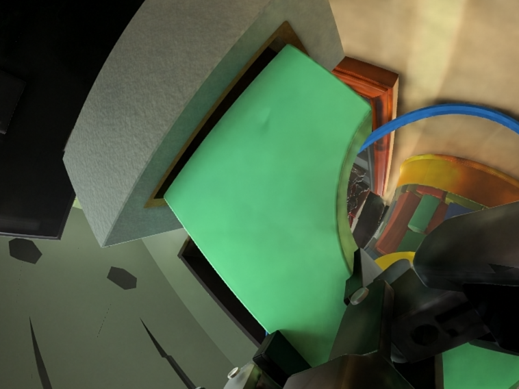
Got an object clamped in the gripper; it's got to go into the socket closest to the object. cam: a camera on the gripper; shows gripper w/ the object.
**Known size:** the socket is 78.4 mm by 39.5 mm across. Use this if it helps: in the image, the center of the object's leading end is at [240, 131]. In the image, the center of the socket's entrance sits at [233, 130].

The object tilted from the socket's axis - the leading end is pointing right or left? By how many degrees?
0 deg

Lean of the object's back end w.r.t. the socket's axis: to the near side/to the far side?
near side

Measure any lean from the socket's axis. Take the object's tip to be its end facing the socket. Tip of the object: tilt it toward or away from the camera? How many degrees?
Toward, 2°

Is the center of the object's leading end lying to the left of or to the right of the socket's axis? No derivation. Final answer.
right

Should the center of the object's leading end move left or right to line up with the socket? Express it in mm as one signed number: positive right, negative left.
-1.8

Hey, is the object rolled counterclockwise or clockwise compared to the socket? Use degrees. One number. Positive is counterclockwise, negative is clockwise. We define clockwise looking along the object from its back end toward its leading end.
-1

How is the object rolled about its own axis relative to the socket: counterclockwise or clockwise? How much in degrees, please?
clockwise, 1 deg
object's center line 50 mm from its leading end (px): [327, 223]
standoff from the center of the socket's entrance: 2.3 mm
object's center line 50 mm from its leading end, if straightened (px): [328, 222]
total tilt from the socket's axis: 2 deg
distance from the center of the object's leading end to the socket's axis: 1.8 mm
